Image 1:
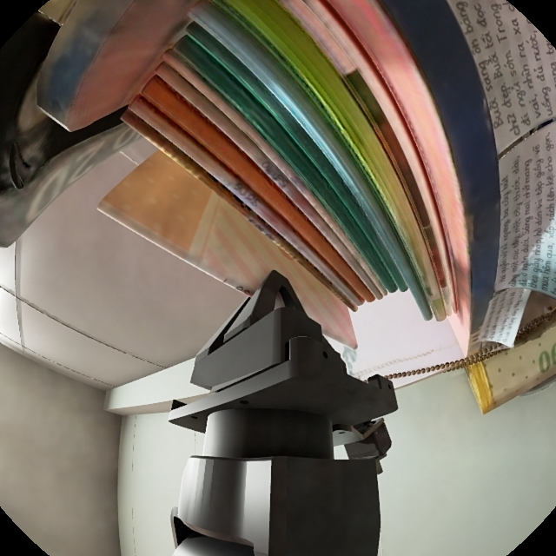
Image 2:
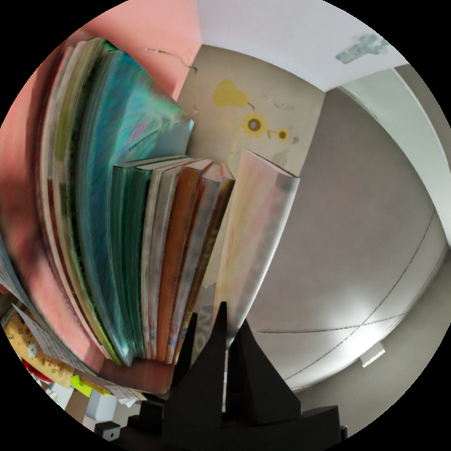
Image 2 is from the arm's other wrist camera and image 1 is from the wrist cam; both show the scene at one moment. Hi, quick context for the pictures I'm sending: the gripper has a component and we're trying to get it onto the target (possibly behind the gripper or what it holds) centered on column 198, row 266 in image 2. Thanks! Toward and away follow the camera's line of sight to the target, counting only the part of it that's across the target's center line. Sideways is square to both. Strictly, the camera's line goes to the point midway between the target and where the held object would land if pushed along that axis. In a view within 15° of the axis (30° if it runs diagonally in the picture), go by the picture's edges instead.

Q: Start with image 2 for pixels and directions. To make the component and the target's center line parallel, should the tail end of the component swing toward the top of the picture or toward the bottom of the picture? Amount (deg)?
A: Down, 5 degrees
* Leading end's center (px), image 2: (224, 269)
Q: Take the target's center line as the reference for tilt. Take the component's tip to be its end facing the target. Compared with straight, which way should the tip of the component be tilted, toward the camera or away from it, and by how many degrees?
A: Toward the camera, 7°
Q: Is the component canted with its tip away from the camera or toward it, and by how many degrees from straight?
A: Tip away from the camera, 7°
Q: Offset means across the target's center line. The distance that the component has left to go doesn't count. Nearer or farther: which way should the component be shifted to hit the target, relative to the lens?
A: Farther
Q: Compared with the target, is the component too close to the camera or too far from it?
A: Too close
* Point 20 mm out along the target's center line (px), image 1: (251, 196)
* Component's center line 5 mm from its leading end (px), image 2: (229, 270)
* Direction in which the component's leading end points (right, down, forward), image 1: [0.67, -0.54, -0.50]
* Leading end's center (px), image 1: (263, 225)
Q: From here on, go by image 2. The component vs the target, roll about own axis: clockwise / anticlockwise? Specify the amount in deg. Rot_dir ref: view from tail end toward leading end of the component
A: Anticlockwise, 5 degrees
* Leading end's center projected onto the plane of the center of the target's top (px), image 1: (285, 210)
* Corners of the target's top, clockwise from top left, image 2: (226, 162), (238, 180), (176, 365), (189, 284)
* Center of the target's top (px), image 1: (269, 182)
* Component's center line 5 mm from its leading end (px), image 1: (259, 229)
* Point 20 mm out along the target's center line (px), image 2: (215, 270)
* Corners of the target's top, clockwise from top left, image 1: (118, 119), (194, 81), (320, 210), (352, 313)
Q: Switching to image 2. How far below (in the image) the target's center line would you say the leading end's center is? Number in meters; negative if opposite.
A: -0.0030
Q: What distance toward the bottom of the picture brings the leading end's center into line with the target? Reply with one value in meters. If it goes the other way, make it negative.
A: 0.0030
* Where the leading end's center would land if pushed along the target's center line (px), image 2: (200, 263)
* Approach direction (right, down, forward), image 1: [0.78, -0.44, -0.45]
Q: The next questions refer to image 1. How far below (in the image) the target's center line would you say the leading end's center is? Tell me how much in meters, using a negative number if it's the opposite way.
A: 0.0261
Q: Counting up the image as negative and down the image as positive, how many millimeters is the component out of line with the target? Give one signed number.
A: +26.1 mm
